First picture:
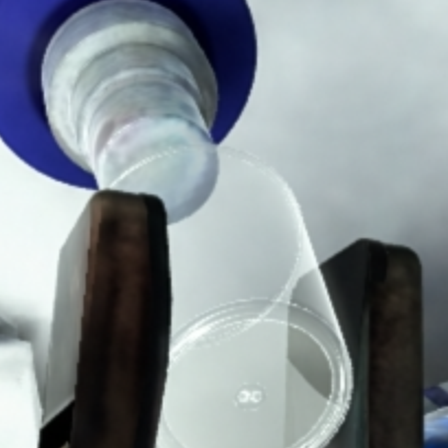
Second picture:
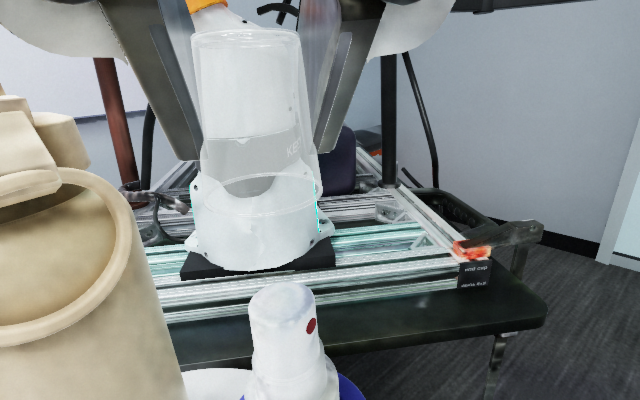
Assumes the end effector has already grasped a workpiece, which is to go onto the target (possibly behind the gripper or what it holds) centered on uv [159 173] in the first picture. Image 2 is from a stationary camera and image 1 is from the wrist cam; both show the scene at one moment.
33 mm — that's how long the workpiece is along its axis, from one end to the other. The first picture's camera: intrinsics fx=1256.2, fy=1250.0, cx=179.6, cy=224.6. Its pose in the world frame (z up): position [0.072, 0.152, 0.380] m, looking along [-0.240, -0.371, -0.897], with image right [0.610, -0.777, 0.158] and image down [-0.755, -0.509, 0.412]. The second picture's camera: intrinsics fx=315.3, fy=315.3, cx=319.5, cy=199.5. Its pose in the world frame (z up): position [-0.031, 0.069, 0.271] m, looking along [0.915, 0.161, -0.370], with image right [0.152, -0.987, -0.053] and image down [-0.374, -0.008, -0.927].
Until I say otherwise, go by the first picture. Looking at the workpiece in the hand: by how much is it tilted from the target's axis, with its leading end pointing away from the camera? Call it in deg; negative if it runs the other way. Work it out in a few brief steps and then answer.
If it were straight, the workpiece would be seen about 27° from end-on
It's seen about 28° from end-on
Its back end leans 28 - 27 = 1° farther from the camera, so its leading end points closer to the camera
So: -1

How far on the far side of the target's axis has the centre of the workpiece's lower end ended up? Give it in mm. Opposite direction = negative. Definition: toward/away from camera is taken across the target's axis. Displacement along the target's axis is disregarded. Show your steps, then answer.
The first picture: leading end at (192, 248), target at (159, 173)
The second picture: leading end at (264, 193), target at (281, 300)
Let g be the gap along the axis, d the offset away from the first picture's camera, and s the offset to the right in the first picture
s ≈ 0.5 mm
In the first picture it looks 9.8 mm out along the axis: 0.4 g + 0.92 d = 9.8
In the second picture it looks 24.5 mm out along the axis: 0.78 g - 0.5 d + 0.38 s = 24.5
Solving: g = 29.7 mm, d = -2.3 mm
So: -2.3
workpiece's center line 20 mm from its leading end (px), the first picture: (224, 331)
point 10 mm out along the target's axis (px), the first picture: (169, 201)
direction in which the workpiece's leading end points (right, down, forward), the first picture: [-0.16, -0.42, 0.89]
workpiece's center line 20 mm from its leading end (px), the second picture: (254, 104)
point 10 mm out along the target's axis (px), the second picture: (277, 268)
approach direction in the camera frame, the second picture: [0.05, 0.93, 0.37]
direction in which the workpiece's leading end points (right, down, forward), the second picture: [0.04, 0.92, 0.38]
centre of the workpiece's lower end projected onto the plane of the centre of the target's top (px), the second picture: (277, 296)
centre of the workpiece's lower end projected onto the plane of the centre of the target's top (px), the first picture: (157, 158)
